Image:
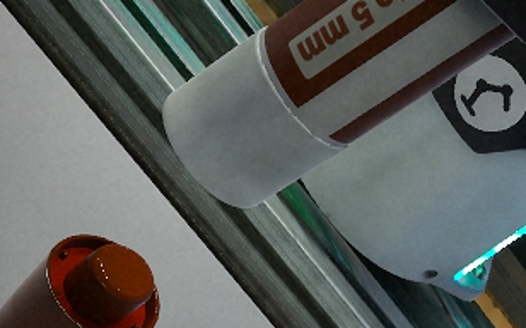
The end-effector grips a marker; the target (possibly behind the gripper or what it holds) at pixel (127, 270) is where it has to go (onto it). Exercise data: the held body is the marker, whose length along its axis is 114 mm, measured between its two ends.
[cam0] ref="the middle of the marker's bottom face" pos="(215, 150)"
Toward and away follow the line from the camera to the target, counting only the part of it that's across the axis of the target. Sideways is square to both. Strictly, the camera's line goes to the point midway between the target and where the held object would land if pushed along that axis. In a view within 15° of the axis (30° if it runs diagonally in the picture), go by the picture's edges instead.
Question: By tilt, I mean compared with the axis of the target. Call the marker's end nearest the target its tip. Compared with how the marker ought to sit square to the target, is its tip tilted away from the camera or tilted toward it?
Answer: Toward it
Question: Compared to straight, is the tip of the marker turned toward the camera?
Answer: Yes
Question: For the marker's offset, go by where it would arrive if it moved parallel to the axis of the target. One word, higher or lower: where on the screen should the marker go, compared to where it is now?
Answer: lower
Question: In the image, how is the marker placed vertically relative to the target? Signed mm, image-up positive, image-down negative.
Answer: +5 mm
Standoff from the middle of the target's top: 29 mm
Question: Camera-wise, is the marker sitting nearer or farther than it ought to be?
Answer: nearer
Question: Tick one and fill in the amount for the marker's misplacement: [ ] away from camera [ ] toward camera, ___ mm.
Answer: Toward camera, 3 mm
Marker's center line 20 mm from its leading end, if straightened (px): (316, 68)
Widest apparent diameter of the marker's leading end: 141 px
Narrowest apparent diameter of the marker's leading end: 66 px
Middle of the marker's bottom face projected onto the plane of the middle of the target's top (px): (89, 252)
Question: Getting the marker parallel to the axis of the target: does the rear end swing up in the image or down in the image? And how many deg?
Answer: 4 degrees up
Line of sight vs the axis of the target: 47 degrees
